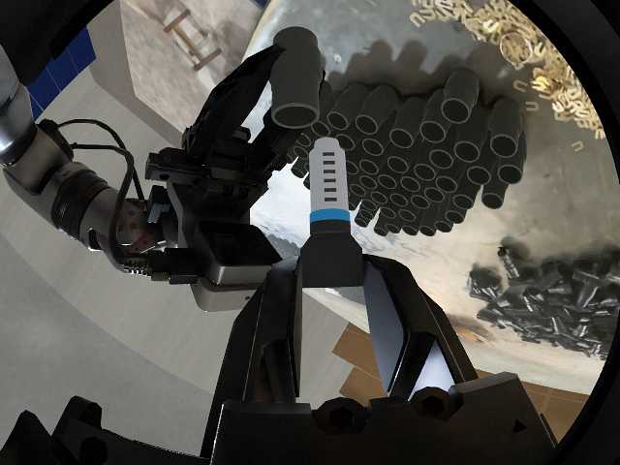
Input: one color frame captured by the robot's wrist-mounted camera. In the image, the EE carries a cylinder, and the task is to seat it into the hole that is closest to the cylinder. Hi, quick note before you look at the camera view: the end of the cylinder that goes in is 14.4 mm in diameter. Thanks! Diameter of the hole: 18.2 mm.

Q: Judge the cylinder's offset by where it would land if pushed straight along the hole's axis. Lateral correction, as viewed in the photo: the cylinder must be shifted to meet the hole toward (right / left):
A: Left

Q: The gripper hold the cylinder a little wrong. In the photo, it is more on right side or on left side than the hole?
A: Right side

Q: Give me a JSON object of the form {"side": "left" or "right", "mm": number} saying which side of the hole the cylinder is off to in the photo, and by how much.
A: {"side": "right", "mm": 12.9}

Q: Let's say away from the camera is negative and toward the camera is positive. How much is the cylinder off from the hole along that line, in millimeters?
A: +1.3 mm
